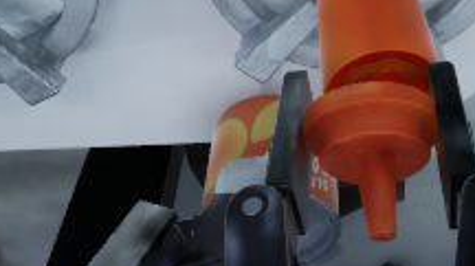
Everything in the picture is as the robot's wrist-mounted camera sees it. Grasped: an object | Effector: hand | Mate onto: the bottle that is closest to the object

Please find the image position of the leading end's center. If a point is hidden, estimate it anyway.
(371, 117)
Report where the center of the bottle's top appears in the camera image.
(386, 106)
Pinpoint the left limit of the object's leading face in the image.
(304, 123)
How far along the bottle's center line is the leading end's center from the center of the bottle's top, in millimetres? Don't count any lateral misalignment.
8.7 mm
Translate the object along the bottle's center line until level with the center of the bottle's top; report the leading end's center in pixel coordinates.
(368, 93)
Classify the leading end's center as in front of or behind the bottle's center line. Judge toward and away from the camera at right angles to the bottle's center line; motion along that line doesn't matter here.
In front
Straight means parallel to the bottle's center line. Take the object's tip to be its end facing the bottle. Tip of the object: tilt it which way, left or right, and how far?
4° to the left
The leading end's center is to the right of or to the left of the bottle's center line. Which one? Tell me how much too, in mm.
Left, 4.5 mm
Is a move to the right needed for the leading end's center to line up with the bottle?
Yes
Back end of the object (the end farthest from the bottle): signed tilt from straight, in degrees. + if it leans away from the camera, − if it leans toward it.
13°
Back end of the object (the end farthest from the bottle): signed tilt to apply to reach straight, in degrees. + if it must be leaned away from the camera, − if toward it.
-13°
